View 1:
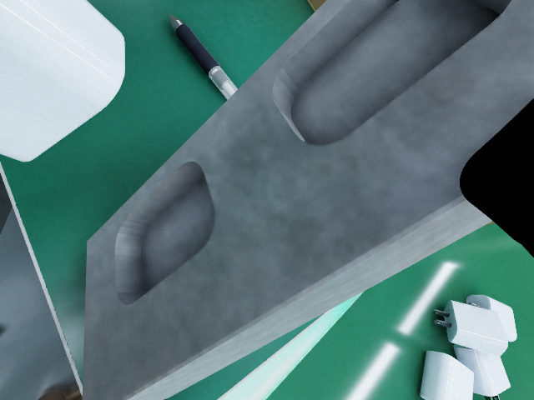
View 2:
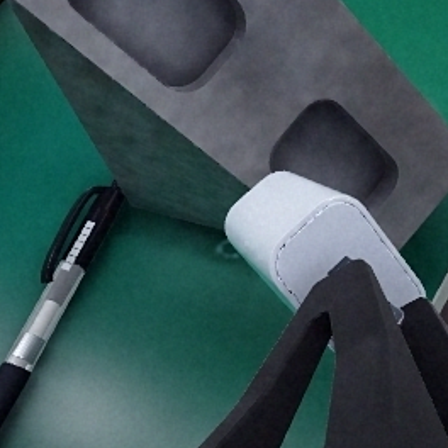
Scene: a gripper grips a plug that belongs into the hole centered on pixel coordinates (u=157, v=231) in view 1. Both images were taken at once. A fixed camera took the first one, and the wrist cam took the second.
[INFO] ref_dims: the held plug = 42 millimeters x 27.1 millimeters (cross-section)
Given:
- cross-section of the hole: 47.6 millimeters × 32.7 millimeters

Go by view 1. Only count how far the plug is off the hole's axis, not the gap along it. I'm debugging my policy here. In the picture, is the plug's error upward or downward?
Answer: Upward
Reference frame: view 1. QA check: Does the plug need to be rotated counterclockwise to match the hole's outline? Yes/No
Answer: Yes
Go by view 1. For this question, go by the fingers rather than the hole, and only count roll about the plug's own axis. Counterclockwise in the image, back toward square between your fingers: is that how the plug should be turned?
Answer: Yes
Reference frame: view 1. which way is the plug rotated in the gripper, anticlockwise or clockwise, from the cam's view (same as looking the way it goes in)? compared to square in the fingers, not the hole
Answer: clockwise
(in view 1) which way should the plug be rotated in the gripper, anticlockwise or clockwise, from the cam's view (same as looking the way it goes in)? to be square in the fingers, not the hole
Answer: anticlockwise
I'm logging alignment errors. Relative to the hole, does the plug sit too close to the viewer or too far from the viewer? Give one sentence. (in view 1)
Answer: It sits too far from the viewer.
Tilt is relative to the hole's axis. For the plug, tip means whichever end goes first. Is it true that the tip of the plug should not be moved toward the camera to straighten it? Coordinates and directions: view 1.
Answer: No
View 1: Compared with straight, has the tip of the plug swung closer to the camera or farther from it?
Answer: farther
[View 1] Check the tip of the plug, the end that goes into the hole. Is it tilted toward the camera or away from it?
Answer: Away from it
